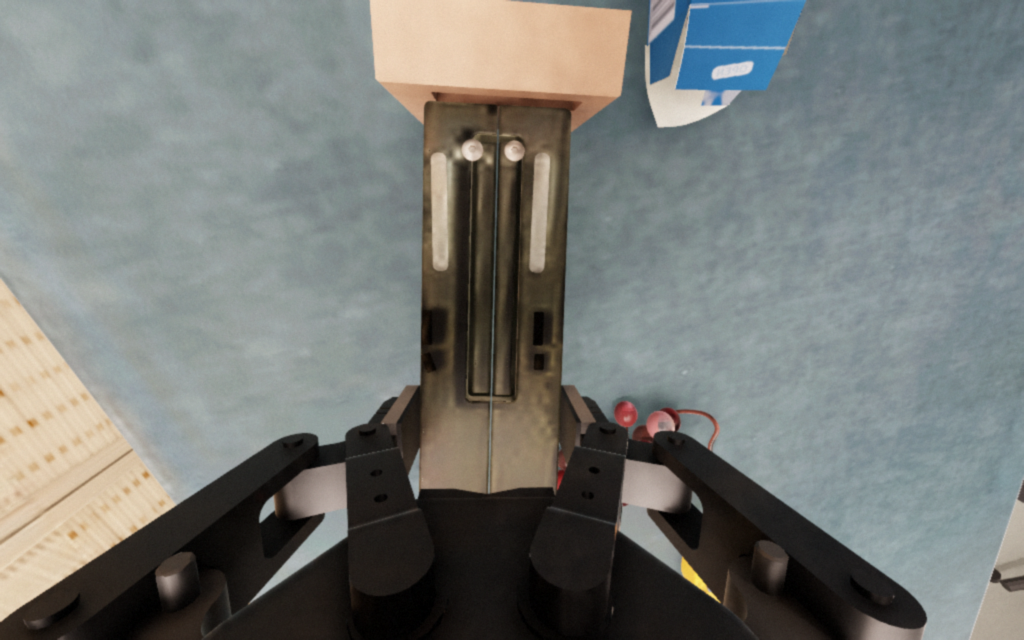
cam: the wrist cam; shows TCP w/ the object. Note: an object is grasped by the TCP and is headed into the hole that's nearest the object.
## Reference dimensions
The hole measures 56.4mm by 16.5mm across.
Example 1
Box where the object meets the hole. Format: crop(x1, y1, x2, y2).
crop(170, 10, 710, 550)
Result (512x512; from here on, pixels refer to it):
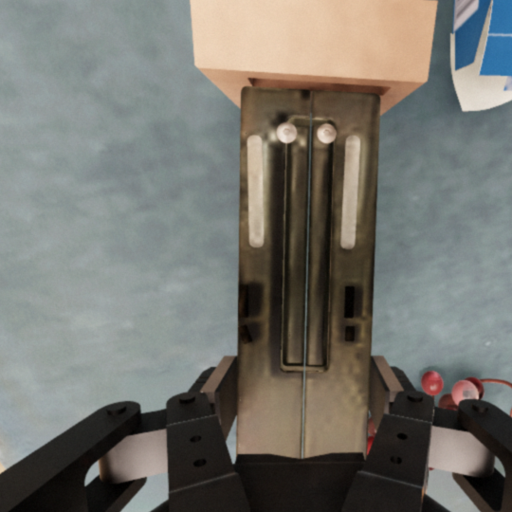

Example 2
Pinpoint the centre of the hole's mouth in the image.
[319, 87]

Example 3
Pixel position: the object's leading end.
[311, 98]

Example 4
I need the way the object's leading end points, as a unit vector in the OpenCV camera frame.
[0.03, -1.00, -0.06]

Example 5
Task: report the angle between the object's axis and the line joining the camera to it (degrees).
63.6

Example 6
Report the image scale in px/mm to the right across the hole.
2.4

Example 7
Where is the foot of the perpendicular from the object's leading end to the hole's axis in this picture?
[319, 98]

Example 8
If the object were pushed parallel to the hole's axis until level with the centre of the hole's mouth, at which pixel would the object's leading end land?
[311, 87]

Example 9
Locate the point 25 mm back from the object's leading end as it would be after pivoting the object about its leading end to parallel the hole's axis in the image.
[309, 162]

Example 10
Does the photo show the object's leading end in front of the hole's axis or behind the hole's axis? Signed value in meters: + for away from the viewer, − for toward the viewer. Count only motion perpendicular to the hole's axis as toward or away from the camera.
+0.0004

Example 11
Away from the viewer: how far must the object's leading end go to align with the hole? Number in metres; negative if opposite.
-0.0004

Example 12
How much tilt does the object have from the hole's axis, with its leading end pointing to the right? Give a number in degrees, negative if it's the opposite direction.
-0.3

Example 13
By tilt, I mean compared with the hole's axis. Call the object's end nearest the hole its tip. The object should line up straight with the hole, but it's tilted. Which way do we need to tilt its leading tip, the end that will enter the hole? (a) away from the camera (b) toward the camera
b
